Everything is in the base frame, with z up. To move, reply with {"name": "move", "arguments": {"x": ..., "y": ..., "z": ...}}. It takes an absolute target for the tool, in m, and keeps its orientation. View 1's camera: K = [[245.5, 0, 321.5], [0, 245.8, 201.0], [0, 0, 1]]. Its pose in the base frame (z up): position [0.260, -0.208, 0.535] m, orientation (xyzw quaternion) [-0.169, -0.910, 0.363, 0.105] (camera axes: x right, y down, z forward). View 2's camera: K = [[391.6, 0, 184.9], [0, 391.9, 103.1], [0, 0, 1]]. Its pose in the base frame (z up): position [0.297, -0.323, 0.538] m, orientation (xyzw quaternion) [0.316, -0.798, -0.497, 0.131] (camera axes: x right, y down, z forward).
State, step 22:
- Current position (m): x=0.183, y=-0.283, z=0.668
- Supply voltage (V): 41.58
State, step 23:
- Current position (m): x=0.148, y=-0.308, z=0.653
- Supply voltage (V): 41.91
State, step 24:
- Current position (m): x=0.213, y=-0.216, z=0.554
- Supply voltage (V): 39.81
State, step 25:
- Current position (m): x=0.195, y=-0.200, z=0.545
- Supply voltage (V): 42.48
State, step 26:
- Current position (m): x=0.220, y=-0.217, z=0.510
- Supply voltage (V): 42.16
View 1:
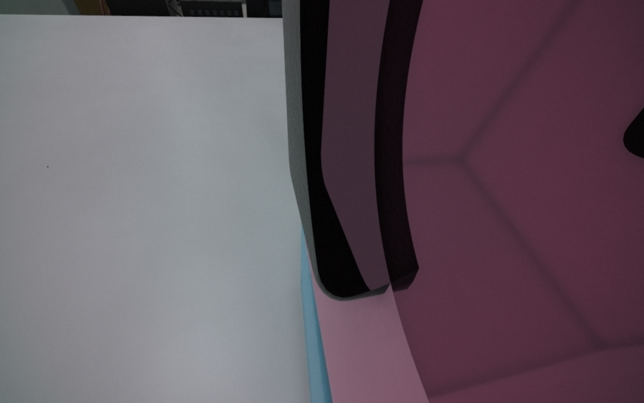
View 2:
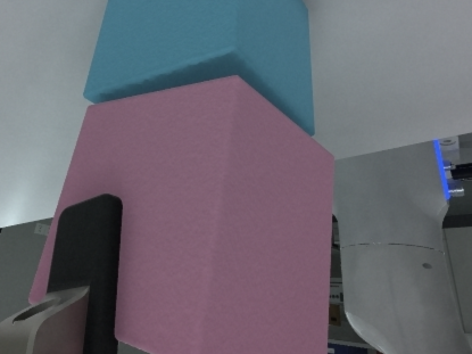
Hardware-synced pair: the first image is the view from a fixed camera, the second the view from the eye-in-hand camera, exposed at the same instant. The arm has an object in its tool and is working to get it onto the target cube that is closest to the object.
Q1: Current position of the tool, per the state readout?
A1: x=0.220, y=-0.217, z=0.510
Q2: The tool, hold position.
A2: {"name": "move", "arguments": {"x": 0.220, "y": -0.217, "z": 0.510}}
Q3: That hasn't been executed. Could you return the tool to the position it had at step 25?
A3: {"name": "move", "arguments": {"x": 0.195, "y": -0.200, "z": 0.545}}
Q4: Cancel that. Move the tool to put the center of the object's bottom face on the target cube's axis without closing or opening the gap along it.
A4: {"name": "move", "arguments": {"x": 0.221, "y": -0.212, "z": 0.510}}
